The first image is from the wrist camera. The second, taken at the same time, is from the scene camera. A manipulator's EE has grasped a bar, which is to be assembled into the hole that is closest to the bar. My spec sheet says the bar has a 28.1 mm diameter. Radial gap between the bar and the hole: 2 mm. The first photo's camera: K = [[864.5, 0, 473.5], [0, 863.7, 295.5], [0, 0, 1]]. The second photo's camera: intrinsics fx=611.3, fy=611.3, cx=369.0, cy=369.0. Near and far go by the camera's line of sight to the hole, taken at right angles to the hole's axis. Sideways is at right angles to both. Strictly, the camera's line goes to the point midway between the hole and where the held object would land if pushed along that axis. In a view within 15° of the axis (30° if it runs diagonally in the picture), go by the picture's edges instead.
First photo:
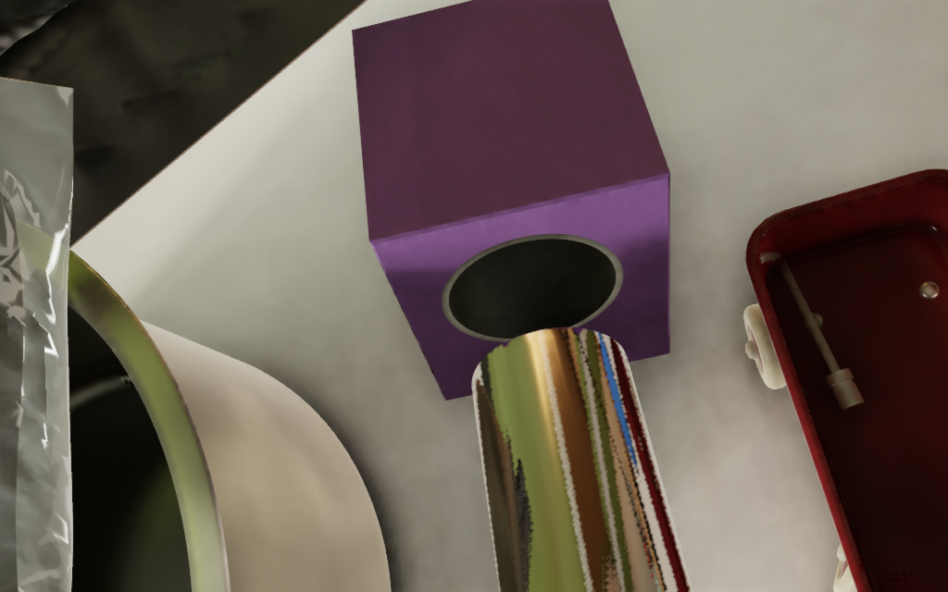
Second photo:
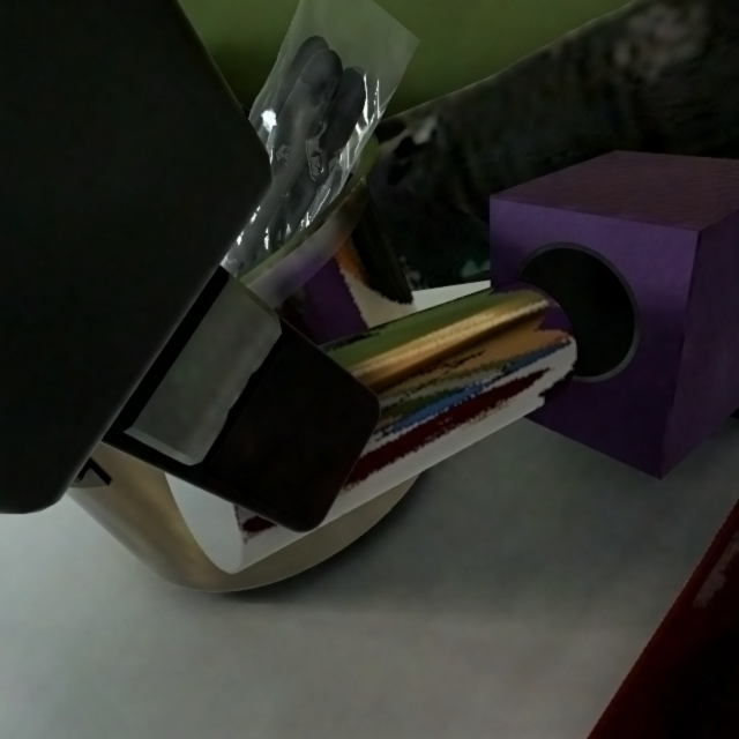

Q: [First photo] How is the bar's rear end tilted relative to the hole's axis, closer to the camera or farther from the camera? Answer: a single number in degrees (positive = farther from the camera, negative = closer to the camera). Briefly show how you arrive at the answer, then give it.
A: Leading end at (549, 375)
30 mm back along its center line: (581, 531)
If it were straight, that would be at (583, 538)
The difference has a component of 5.9 px closer to the camera
At about 2.07 px/mm, that's 5.9 / 2.07 = 2.9 mm
Its rear end leans asin(2.9 / 30) = 6° that way, so its leading end points farther from the camera
So: -6
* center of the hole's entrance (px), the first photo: (532, 292)
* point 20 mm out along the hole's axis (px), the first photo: (552, 384)
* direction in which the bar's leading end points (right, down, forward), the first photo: [-0.11, -0.76, 0.64]
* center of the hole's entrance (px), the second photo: (570, 314)
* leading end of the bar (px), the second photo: (522, 343)
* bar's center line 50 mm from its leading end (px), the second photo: (343, 421)
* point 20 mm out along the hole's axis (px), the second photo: (516, 345)
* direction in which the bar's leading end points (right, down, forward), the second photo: [0.77, -0.30, 0.56]
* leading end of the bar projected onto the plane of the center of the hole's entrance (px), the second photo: (569, 315)
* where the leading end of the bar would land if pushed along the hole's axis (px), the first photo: (532, 293)
